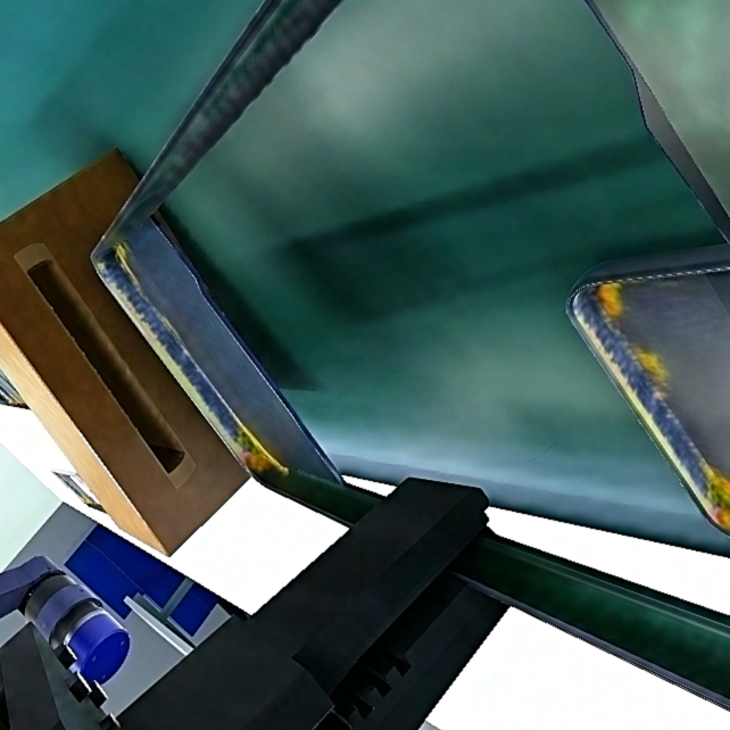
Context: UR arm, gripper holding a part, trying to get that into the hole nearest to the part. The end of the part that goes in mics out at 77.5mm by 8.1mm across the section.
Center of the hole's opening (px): (110, 368)
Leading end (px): (182, 365)
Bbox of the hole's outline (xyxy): [26, 255, 188, 474]
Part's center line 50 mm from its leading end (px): (243, 364)
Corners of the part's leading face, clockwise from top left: (96, 273), (118, 257), (265, 453), (245, 471)
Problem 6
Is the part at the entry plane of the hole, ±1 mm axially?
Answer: No
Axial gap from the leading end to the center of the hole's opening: 30 mm
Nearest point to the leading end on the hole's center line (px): (151, 368)
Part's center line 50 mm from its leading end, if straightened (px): (294, 363)
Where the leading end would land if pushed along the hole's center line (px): (139, 365)
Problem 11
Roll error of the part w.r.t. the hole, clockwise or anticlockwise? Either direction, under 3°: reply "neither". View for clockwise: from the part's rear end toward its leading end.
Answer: neither
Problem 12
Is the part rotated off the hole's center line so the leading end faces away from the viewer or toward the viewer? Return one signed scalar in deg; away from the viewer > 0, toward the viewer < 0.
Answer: 13
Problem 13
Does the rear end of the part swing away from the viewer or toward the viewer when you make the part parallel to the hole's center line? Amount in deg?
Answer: Away, 13°
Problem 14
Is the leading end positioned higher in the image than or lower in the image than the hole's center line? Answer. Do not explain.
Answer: Higher
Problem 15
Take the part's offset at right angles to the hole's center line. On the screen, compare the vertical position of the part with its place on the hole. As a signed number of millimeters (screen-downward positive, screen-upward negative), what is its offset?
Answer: -1 mm
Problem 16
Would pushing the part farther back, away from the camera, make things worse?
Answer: Yes
